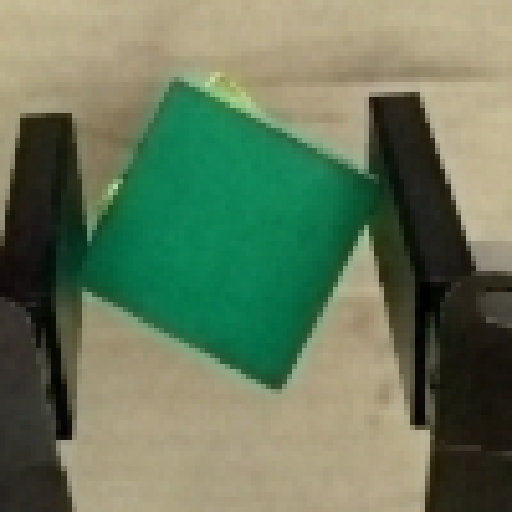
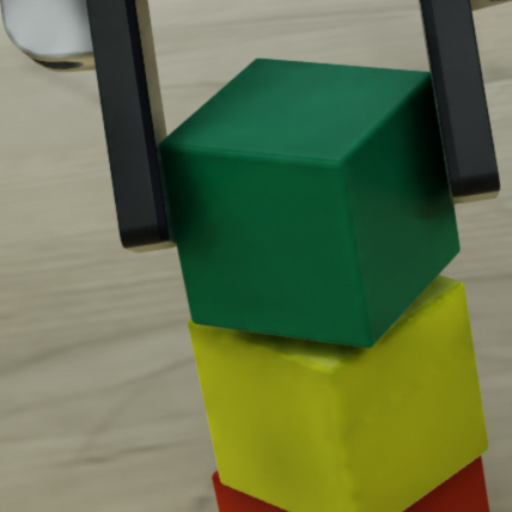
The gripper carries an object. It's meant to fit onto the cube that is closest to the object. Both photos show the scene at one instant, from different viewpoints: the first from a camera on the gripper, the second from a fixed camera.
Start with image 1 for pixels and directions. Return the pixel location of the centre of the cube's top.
(230, 212)

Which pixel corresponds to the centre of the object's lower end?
(224, 204)

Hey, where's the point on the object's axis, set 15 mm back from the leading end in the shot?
(225, 219)

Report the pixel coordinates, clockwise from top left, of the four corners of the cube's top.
(221, 72), (370, 211), (238, 354), (90, 214)

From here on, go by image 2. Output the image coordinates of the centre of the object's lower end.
(327, 288)

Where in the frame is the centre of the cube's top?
(324, 299)

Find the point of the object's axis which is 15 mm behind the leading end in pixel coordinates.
(311, 197)

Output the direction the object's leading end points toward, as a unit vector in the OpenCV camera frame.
[0.18, 0.86, 0.49]

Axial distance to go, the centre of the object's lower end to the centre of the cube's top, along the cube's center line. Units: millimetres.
3 mm

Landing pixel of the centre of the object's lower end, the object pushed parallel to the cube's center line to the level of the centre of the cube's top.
(330, 304)

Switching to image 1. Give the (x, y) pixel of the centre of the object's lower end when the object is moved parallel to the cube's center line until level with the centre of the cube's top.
(223, 202)

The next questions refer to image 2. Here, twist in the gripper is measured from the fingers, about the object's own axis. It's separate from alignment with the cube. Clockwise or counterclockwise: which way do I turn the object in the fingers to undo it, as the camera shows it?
counterclockwise

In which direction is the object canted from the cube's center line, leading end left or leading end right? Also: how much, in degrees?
0 deg

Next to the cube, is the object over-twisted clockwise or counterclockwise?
counterclockwise

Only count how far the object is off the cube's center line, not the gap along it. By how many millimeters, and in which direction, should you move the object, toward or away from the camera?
2 mm away from the camera

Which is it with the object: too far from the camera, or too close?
Too close to the camera, 2 mm.

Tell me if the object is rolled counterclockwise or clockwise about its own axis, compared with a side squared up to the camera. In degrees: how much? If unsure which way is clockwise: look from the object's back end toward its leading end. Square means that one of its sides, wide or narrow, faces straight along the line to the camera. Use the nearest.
33 deg clockwise

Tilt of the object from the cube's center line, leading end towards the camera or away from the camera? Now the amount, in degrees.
0 deg

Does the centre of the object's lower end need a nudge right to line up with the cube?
no

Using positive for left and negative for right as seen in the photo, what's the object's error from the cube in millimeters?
-1 mm

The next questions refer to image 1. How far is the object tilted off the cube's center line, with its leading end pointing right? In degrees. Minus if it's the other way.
0

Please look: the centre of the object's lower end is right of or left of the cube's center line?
left

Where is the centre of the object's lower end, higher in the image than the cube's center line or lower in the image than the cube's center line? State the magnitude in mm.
1 mm higher

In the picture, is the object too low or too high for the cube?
It's too high in the picture.
